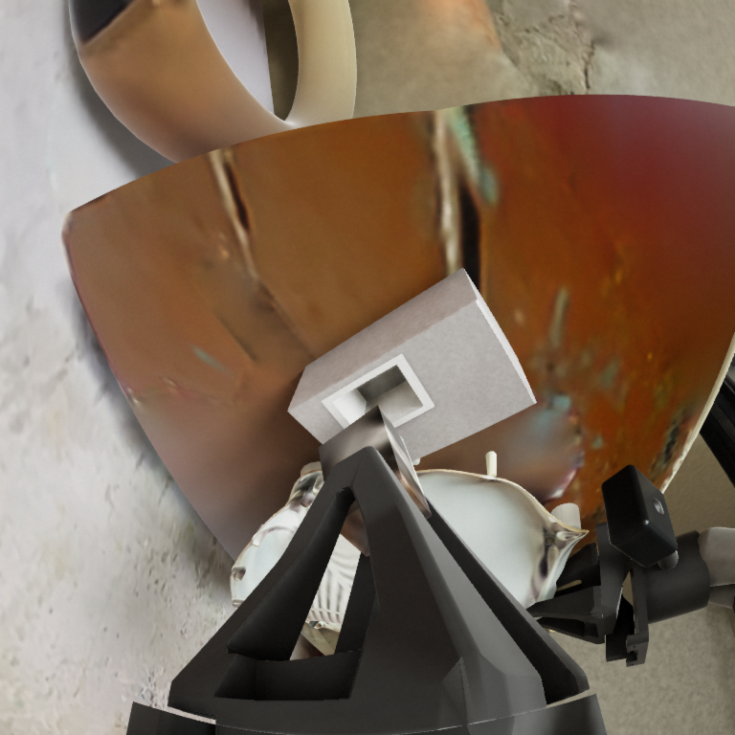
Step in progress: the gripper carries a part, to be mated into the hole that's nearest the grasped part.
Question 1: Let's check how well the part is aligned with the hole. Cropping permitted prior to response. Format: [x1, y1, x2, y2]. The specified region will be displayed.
[230, 280, 450, 500]
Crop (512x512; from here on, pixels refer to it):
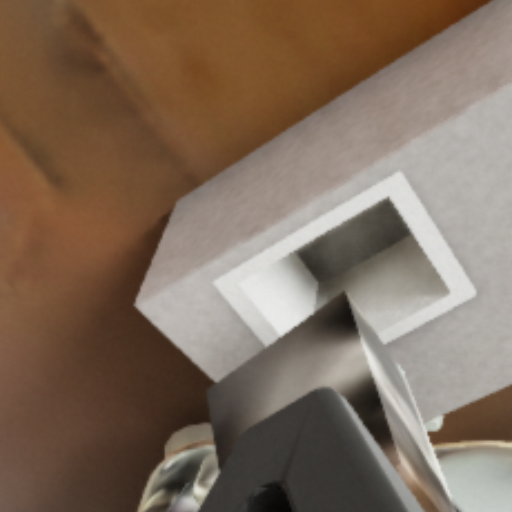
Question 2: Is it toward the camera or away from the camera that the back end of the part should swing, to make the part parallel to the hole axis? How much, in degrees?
away, 11 degrees
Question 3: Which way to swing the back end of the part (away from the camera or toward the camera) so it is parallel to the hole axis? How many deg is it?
away, 11 degrees
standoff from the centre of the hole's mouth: 17 mm
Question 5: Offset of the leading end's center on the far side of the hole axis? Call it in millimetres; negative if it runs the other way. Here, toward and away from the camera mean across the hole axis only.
5
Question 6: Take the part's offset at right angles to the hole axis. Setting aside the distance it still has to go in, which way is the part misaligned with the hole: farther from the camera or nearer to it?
Farther
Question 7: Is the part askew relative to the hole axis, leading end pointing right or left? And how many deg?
left, 11 degrees
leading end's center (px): [305, 381]
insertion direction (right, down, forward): [0.10, -0.55, 0.83]
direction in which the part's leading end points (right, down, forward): [-0.11, -0.39, 0.91]
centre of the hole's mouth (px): [344, 289]
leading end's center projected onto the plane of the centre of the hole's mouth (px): [316, 310]
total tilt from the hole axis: 16 degrees
